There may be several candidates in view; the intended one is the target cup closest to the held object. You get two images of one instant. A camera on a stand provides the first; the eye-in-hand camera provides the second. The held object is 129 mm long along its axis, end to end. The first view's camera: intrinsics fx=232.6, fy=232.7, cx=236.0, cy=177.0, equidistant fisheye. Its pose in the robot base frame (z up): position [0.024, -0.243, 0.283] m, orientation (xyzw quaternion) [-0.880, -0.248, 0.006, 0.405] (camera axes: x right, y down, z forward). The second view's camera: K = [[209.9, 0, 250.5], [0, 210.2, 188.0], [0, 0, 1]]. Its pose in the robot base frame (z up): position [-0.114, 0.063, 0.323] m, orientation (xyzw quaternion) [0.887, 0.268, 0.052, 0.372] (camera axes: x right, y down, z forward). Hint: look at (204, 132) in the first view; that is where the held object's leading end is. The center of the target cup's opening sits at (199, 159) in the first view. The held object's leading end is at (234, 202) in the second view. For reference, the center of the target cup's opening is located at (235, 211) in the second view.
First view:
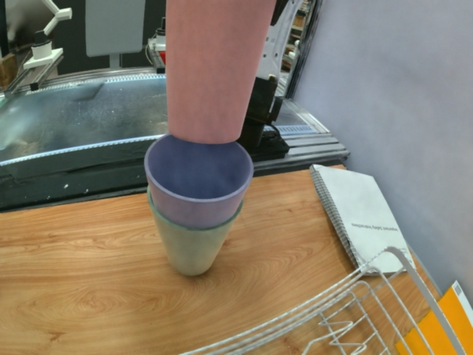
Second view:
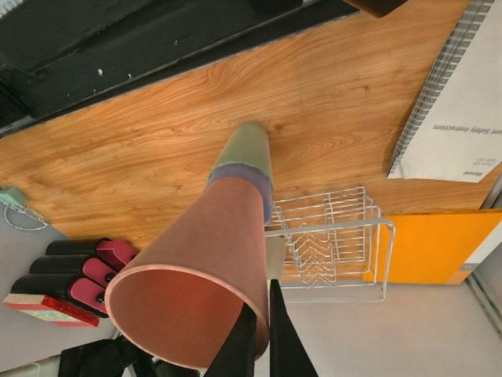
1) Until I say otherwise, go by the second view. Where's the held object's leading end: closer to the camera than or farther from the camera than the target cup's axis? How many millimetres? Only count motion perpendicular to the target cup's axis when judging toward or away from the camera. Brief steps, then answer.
The second view: leading end at (234, 202), target cup at (235, 211)
The first view: leading end at (204, 132), target cup at (199, 159)
Let g be the gap along the axis, d the offset away from the second view's camera, and s the offset to the right in the second view
s ≈ -2.8 mm
In the second view it looks -9.0 mm out along the axis: 0.78 g + 0.63 d = -9.0
In the first view it looks 22.7 mm out along the axis: 0.77 g - 0.63 d - 0.1 s = 22.7
Solving: g = 8.7 mm, d = -25.0 mm
Answer: Closer, 25.0 mm
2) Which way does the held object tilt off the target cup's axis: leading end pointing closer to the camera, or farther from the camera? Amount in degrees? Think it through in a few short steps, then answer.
If it were straight, the held object would be seen about 49° from end-on
It's seen about 33° from end-on
Its rear end leans 49 - 33 = 16° closer to the camera, so its leading end points farther from the camera
Answer: Farther, 16°
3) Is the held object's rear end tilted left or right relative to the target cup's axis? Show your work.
Leading end at (234, 202)
50 mm back along its center line: (222, 231)
If it were straight, that would be at (225, 243)
The difference has a component of 4.5 px left
At about 1.15 px/mm, that's 4.5 / 1.15 = 3.9 mm
Its rear end leans asin(3.9 / 50) = 4° that way, so its leading end points right
Answer: Left
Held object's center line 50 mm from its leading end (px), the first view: (210, 74)
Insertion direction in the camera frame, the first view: [-0.19, 0.72, 0.67]
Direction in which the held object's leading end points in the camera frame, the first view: [-0.14, 0.89, 0.44]
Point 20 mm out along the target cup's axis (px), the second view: (232, 224)
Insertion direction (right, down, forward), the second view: [0.11, -0.69, 0.72]
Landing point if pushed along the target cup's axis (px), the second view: (235, 196)
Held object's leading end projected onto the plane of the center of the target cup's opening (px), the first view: (203, 141)
